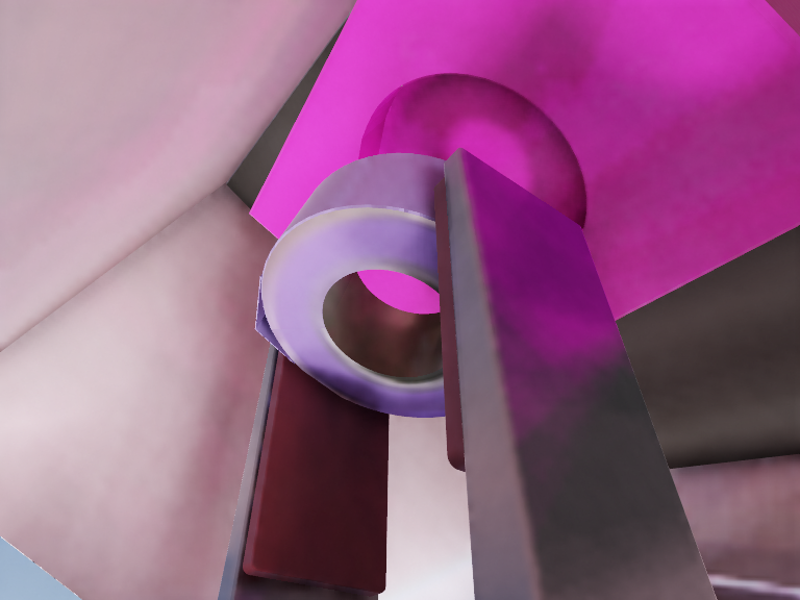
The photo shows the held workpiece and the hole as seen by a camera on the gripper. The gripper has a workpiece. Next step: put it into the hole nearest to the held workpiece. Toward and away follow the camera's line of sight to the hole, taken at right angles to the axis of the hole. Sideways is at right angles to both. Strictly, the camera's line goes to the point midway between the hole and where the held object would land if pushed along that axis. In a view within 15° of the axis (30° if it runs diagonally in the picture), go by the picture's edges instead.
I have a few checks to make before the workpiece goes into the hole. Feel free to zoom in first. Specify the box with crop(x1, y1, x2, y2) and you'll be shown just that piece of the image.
crop(160, 0, 650, 490)
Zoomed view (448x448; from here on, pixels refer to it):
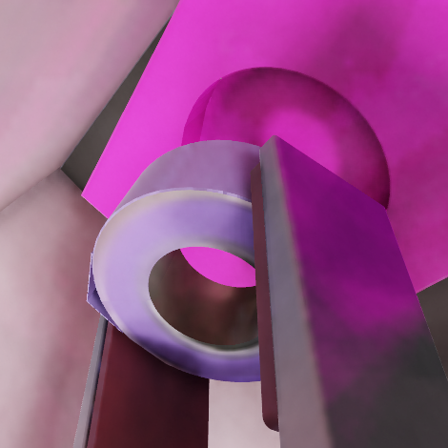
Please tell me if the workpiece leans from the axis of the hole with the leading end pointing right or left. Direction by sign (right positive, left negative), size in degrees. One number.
-10
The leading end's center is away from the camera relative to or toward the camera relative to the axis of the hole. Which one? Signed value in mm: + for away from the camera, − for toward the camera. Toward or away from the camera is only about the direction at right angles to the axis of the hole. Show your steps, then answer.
Leading end at [224, 243], hole at [271, 177]
Gap along the axis ≈ 21.3 mm
Pushed straight in, it lands at [267, 188]
Its miss has a component of 10.6 px away from the camera
Scale that way ≈ 3.5 px/mm
Offset = 10.6 / 3.5 = 3.0 mm
=> 3.0
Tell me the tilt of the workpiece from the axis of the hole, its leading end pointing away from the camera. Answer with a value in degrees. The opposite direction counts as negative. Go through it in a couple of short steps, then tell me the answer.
Leading end at [224, 243]
10 mm back along its center line: [211, 274]
If it were straight, that would be at [199, 274]
The difference has a component of 6.1 px toward the camera
At about 3.3 px/mm, that's 6.1 / 3.3 = 1.8 mm
Its back end leans asin(1.8 / 10) = 10° that way, so its leading end points away from the camera
=> 10
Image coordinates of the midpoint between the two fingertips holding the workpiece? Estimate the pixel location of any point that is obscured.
[226, 270]
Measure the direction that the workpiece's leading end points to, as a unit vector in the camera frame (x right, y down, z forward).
[0.24, -0.62, 0.75]
